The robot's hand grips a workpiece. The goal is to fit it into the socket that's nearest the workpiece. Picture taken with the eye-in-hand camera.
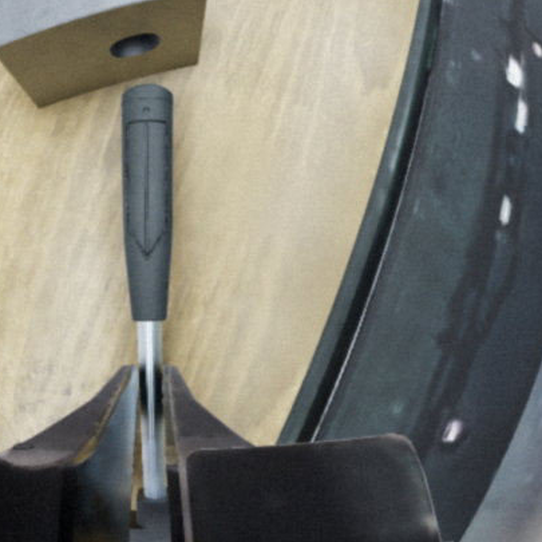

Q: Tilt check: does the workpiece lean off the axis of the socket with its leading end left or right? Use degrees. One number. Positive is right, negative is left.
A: 15
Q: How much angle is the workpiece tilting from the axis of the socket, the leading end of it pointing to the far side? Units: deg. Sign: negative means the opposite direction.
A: 2
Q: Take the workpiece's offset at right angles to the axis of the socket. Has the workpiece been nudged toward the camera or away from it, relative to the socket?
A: Away from it
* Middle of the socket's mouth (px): (135, 45)
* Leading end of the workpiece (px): (147, 91)
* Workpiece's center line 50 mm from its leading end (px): (147, 224)
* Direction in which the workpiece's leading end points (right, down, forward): [-0.01, -1.00, -0.10]
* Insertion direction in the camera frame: [-0.27, -0.96, -0.13]
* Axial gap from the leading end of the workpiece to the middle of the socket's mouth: 19.8 mm
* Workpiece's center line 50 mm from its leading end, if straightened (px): (184, 219)
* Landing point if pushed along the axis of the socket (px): (134, 48)
